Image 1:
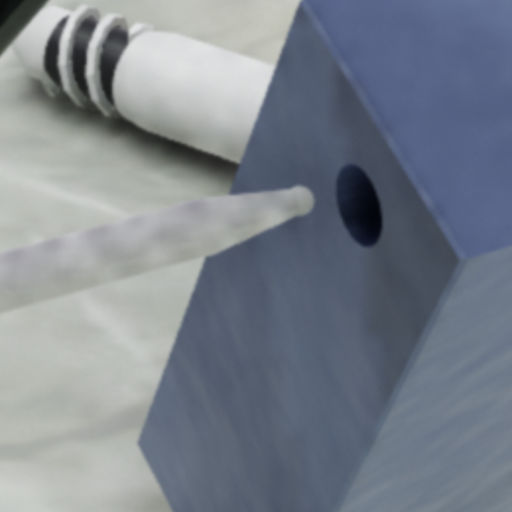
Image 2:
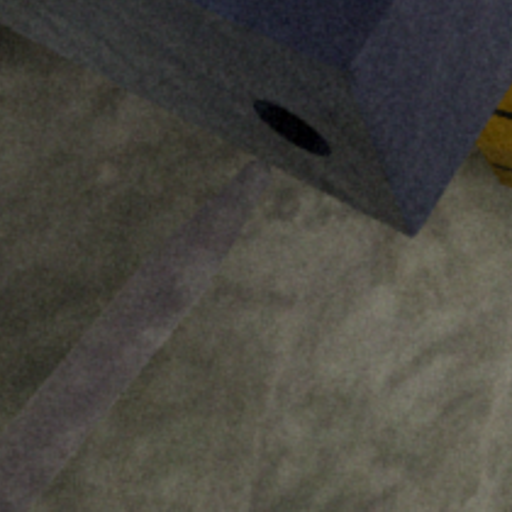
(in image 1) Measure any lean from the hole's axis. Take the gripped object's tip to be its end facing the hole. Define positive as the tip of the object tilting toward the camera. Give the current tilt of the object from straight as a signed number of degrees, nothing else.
4.9

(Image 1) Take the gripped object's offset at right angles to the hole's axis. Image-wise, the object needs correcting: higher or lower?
Lower

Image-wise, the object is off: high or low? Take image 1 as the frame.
High

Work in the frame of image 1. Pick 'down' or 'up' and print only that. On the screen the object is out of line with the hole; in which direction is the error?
up
